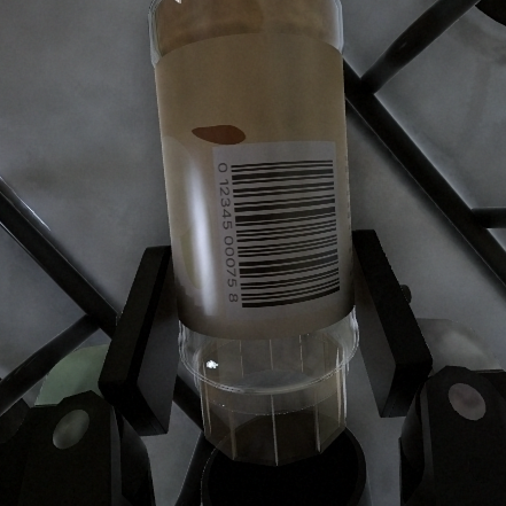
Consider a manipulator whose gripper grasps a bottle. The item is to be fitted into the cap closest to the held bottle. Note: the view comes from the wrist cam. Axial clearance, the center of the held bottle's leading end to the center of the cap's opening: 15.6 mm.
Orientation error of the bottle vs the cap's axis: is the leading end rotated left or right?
left

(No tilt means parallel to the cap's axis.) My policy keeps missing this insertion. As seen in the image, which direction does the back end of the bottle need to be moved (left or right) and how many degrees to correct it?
Left, 5 degrees
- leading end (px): (274, 407)
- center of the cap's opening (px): (282, 462)
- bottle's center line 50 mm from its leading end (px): (260, 220)
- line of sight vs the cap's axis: 50°
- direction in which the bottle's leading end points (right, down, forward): [0.07, 0.99, 0.09]
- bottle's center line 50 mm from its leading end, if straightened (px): (242, 222)
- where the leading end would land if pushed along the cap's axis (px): (283, 461)
